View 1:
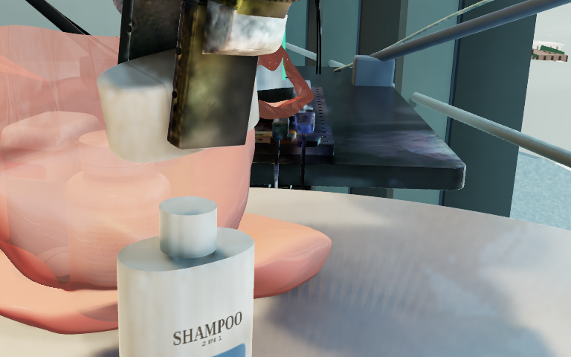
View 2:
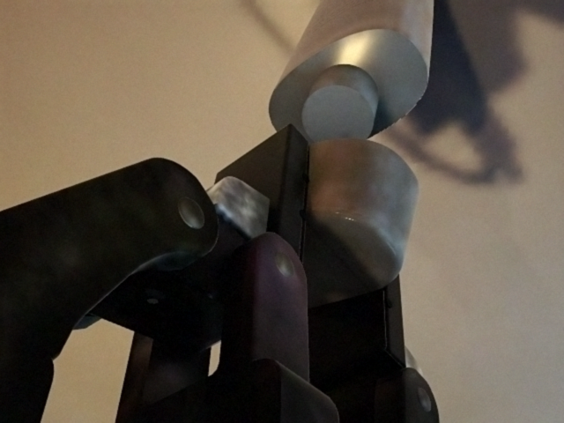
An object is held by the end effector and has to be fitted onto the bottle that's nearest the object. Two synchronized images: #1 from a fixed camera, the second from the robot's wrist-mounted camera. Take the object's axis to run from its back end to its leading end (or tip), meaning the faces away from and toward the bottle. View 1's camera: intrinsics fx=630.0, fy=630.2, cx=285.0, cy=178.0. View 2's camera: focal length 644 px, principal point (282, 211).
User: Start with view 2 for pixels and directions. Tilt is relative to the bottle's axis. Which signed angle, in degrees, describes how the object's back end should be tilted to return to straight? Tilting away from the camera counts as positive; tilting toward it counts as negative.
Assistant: -13°

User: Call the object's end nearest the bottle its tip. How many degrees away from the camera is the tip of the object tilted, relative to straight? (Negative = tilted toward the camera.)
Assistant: -13°

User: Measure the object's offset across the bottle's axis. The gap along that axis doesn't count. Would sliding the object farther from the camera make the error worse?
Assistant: Yes

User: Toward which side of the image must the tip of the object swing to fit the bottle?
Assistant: Left
